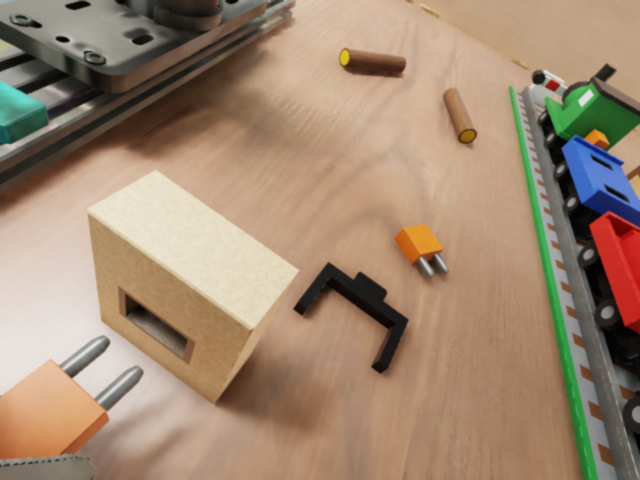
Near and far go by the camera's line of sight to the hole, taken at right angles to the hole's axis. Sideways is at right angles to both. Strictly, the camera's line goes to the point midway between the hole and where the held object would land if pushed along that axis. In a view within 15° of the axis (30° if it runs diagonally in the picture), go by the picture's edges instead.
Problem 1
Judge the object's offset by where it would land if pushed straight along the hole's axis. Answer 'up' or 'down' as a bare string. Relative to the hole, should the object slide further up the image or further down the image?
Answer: down
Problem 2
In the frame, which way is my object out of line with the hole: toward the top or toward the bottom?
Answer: top
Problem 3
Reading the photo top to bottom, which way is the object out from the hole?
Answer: Toward the top
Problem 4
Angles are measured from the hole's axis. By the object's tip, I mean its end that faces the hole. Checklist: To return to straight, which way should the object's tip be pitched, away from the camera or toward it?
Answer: The tip should be pitched 5° away from the camera.
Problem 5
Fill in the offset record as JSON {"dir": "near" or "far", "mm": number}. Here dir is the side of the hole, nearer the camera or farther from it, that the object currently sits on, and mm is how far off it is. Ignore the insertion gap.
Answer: {"dir": "near", "mm": 5.5}
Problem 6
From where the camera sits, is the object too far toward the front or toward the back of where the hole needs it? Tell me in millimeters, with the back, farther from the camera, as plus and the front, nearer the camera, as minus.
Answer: -5.5 mm
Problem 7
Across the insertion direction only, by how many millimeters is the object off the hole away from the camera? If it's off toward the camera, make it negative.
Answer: -5.5 mm
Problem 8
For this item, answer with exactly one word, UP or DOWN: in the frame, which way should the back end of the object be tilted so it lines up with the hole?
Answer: DOWN
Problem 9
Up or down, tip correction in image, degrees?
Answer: Up 3°
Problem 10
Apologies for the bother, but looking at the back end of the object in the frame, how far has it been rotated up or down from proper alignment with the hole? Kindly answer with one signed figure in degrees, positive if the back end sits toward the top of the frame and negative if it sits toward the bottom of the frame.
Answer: +3°
